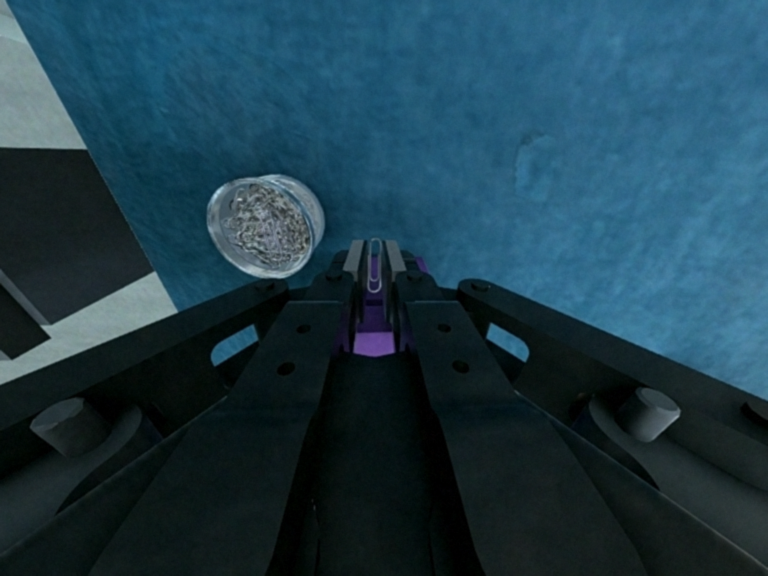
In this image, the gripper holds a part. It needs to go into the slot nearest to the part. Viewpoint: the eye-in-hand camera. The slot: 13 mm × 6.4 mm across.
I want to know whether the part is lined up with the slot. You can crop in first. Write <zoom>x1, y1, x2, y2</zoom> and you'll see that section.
<zoom>330, 230, 430, 330</zoom>
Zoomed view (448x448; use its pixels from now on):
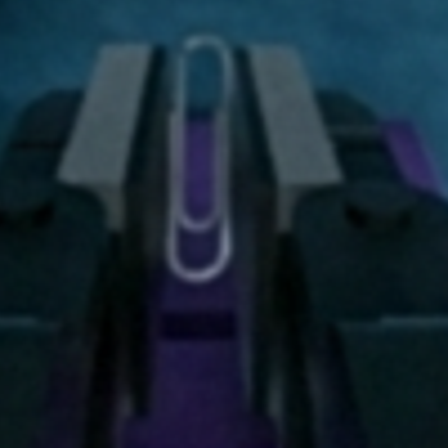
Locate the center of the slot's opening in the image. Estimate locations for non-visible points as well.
(184, 325)
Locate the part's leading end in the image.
(198, 279)
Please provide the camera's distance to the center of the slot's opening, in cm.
12.6 cm
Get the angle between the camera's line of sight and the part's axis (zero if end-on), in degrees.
68°
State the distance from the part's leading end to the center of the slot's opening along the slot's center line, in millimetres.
6.4 mm
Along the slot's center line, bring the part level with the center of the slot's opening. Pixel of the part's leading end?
(199, 324)
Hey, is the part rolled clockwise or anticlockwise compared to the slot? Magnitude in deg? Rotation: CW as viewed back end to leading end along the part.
Unclear from this view: probably between 6° clockwise and 25° anticlockwise. A closer look or another angle would help.
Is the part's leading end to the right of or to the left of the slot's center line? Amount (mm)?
Right, 1.9 mm
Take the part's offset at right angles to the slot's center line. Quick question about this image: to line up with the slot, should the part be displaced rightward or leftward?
It should be displaced leftward.
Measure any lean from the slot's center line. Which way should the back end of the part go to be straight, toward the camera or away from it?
Toward the camera, by 9°.
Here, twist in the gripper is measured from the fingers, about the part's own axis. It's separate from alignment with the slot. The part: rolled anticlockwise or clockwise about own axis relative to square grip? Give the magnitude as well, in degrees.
Hard to tell from this view: somewhere between 1° anticlockwise and 32° anticlockwise. A closer look or another angle would help.
